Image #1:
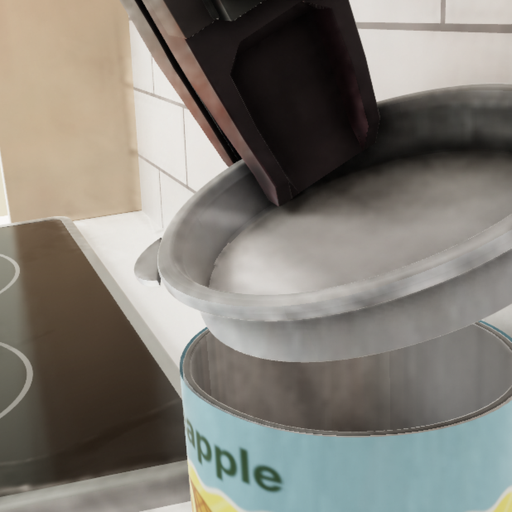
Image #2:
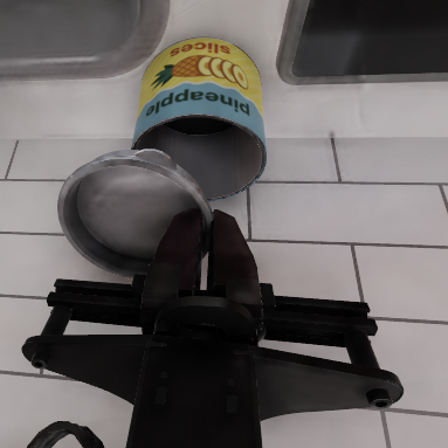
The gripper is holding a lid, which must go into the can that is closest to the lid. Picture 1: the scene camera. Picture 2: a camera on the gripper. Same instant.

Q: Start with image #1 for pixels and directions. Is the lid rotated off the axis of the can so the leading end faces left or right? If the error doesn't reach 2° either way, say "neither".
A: right

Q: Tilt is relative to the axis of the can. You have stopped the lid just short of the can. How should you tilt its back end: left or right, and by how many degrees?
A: Right, 16°

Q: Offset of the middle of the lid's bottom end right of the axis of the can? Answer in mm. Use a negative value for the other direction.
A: 5.8

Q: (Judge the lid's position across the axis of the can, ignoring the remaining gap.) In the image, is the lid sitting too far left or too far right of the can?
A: Right

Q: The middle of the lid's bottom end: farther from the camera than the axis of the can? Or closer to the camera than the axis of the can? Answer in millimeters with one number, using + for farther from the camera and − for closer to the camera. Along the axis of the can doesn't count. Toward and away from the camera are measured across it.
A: -23.3

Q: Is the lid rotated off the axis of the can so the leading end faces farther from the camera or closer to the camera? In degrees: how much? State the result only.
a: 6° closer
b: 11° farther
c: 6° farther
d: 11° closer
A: b
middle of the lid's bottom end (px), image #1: [376, 247]
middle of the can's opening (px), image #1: [344, 355]
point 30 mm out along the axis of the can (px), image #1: [340, 206]
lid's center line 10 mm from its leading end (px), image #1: [357, 193]
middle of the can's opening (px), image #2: [195, 164]
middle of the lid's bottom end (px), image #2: [138, 210]
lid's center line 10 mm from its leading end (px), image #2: [134, 225]
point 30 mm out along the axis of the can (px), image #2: [193, 219]
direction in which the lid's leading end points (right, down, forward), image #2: [0.17, -0.66, 0.73]
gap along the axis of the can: 29.4 mm
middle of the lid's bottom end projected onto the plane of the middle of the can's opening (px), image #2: [145, 157]
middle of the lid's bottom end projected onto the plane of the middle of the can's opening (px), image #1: [379, 413]

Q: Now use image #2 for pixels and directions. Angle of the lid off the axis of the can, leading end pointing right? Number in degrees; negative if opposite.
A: 5
